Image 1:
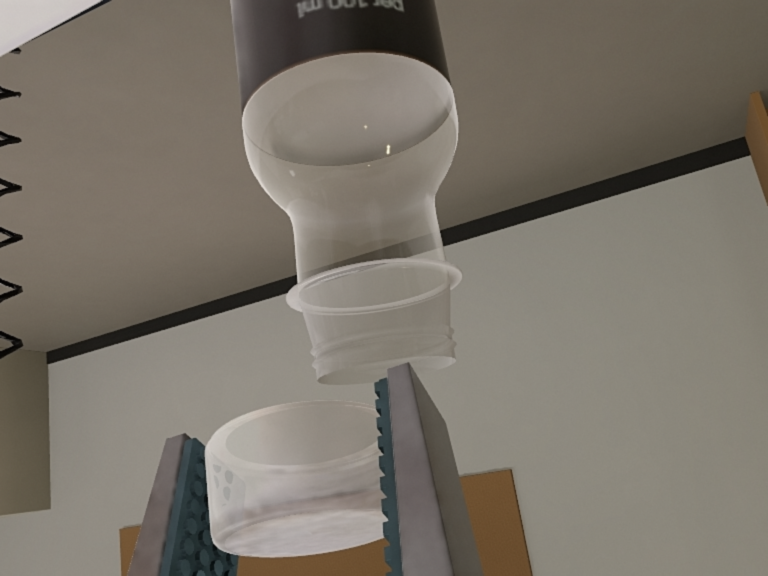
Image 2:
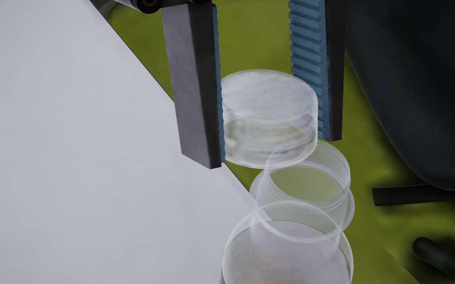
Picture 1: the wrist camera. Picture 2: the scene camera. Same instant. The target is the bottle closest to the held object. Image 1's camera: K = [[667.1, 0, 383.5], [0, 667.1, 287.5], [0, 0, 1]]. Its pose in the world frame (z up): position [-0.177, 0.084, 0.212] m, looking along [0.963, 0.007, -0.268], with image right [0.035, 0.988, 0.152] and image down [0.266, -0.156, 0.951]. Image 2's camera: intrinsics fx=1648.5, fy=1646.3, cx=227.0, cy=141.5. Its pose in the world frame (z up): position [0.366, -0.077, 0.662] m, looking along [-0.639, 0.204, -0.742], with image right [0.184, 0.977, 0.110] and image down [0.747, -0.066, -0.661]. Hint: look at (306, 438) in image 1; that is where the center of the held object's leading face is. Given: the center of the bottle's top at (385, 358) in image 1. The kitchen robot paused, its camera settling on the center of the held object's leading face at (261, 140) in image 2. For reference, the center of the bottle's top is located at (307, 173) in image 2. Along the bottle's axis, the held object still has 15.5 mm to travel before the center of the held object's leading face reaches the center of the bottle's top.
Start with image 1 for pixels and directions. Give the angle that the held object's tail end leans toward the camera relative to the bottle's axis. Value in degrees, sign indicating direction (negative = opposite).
17
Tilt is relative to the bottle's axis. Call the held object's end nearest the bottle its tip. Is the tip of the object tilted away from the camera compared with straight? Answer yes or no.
yes
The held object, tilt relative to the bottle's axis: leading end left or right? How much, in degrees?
right, 1°
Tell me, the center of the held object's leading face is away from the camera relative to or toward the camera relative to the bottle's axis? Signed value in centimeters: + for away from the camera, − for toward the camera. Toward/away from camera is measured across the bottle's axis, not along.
-0.41
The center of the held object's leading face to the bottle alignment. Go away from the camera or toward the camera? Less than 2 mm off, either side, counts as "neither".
away
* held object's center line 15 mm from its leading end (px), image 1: (311, 508)
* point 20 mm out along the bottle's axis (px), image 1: (398, 446)
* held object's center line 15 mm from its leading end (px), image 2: (263, 105)
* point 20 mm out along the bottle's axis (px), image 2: (315, 139)
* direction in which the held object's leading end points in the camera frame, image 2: [-0.06, 0.85, 0.53]
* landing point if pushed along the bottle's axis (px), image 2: (256, 166)
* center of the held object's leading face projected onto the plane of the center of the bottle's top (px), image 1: (297, 367)
